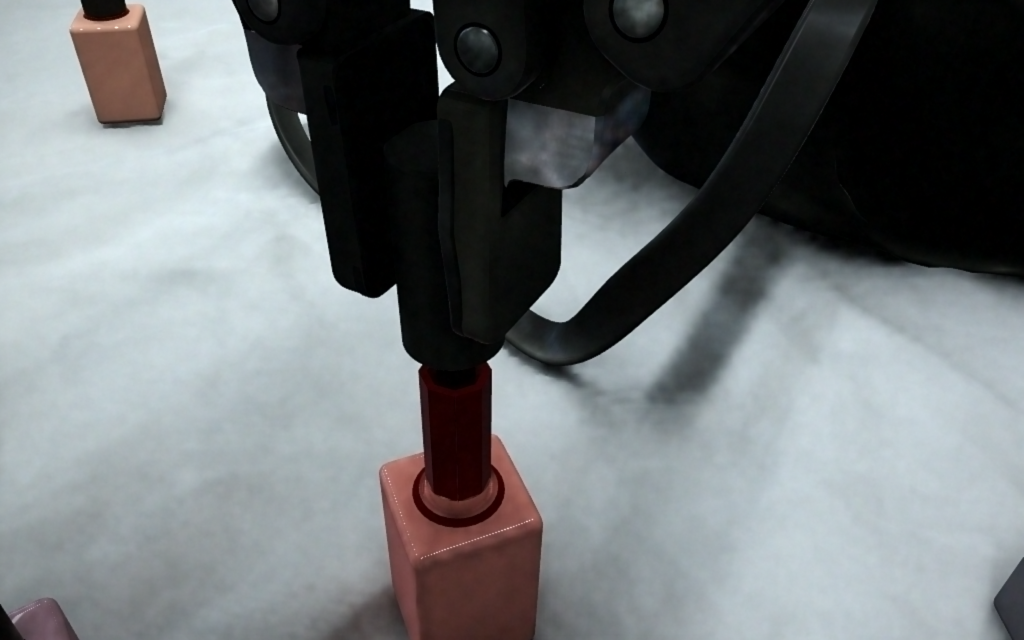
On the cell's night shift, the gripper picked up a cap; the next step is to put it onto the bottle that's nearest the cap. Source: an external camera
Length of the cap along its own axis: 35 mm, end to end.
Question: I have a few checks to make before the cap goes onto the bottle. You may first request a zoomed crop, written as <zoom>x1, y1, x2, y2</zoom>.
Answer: <zoom>370, 280, 560, 470</zoom>
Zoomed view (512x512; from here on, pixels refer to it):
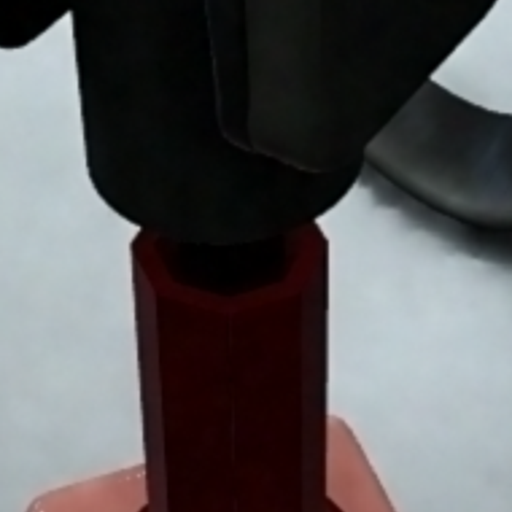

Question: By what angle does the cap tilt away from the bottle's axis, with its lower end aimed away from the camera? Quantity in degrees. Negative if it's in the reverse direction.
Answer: -1

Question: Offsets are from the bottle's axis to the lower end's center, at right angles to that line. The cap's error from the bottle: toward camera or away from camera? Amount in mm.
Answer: Toward camera, 2.8 mm.

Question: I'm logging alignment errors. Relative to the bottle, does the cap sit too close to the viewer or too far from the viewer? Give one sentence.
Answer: It sits too close to the viewer.

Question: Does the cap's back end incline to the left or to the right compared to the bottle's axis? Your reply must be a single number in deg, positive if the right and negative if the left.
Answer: -1
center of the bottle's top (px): (229, 243)
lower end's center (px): (226, 153)
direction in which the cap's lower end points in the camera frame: [0.00, 0.78, 0.63]
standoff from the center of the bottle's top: 10.2 mm
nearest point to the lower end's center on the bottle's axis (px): (226, 123)
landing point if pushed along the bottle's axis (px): (229, 273)
